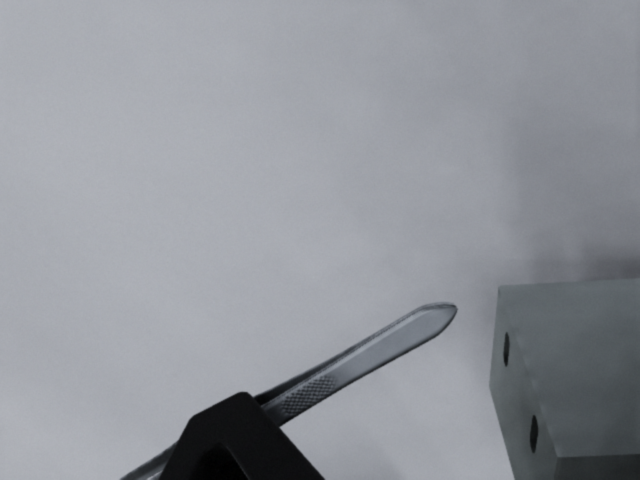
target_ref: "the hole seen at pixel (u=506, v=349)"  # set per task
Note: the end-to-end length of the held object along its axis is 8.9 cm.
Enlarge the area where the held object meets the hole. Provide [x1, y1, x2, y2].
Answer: [290, 200, 540, 450]
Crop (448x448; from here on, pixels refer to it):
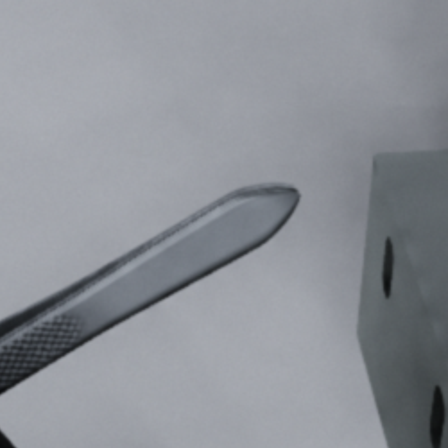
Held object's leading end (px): (297, 190)
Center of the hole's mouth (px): (387, 268)
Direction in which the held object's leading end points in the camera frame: [0.86, -0.50, -0.05]
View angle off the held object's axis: 86 deg

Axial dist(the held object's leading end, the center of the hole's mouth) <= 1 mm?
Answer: No
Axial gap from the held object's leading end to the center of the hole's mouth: 10 mm
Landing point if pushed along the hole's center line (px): (381, 186)
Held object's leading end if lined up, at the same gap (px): (302, 272)

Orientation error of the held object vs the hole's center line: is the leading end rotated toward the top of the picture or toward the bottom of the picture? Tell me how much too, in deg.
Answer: 26 deg up

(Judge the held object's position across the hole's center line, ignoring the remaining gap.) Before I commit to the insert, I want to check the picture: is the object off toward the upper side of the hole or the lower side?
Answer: It's off toward the upper side in the picture.

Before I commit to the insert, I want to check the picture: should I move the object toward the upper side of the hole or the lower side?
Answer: Move it toward the lower side in the picture.

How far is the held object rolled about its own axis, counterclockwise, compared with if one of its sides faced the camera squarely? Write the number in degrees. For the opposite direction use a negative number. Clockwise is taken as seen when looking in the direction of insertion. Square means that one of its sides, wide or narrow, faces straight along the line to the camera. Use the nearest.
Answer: -31

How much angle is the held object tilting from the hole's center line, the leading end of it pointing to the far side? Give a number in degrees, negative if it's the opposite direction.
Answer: -6
